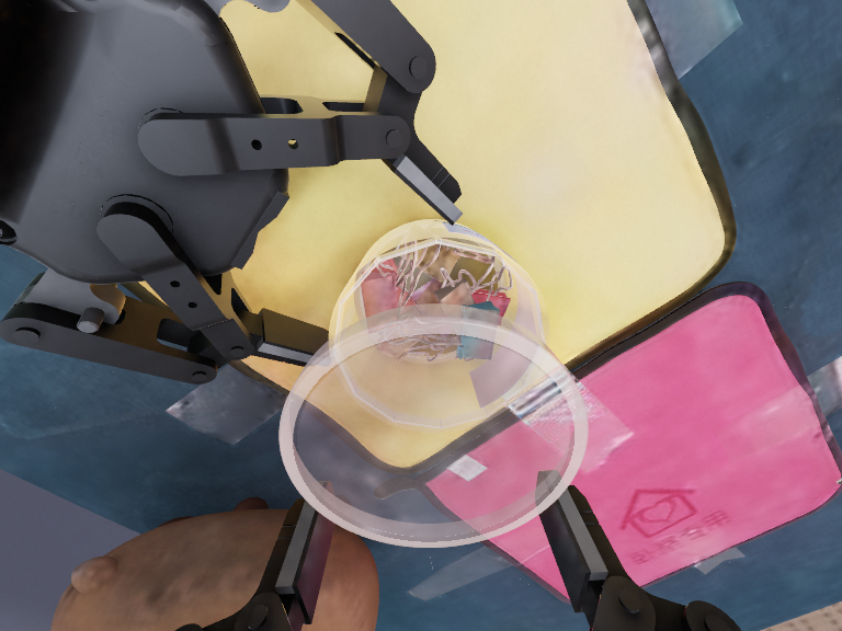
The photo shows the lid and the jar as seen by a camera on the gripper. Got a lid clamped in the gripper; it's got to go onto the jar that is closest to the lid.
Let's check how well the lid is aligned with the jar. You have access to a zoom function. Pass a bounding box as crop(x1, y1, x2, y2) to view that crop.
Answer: crop(200, 100, 680, 580)
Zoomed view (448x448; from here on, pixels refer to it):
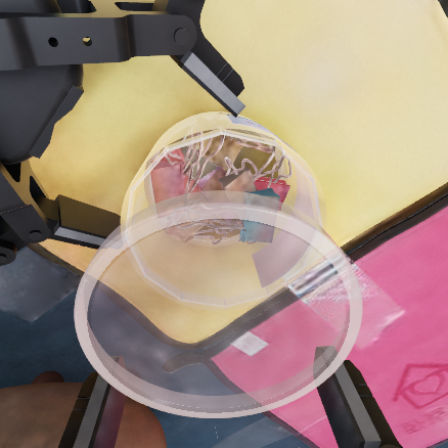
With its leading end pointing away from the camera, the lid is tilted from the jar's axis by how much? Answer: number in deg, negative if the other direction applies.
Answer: 0
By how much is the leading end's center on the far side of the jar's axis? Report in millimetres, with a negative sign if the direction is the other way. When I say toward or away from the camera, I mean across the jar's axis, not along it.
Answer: 15
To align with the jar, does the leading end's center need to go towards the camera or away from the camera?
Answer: towards
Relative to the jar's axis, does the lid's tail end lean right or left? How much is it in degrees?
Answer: 1 deg left
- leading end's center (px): (217, 312)
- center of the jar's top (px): (224, 231)
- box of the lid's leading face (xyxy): [83, 190, 349, 395]
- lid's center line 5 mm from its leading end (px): (218, 322)
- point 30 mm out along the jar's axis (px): (231, 272)
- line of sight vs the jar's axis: 30 deg
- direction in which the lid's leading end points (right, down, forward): [-0.01, -0.41, 0.91]
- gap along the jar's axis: 33 mm
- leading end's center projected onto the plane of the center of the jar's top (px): (212, 260)
